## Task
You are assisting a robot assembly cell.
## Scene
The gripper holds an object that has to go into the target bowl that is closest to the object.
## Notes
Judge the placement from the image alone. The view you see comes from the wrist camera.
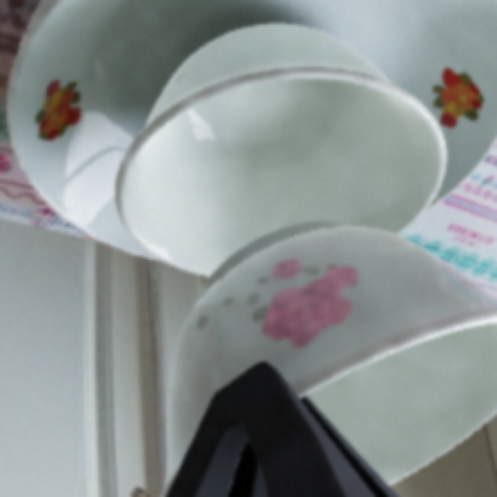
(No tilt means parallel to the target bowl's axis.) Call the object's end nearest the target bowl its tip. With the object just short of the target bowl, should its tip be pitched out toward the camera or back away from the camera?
Out toward the camera

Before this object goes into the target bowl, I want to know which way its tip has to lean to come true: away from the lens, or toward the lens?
Toward the lens

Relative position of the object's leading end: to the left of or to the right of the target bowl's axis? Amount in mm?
left, 5.0 mm

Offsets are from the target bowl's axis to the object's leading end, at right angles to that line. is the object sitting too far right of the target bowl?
no

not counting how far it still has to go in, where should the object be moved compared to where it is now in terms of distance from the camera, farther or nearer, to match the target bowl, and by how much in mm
farther, 5.1 mm

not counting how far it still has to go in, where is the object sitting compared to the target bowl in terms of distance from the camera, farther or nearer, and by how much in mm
nearer, 5.1 mm

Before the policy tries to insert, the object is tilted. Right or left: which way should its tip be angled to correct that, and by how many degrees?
Right, 16 degrees
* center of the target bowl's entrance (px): [285, 195]
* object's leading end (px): [283, 285]
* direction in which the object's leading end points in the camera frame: [-0.37, -0.72, 0.58]
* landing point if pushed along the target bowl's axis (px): [268, 188]
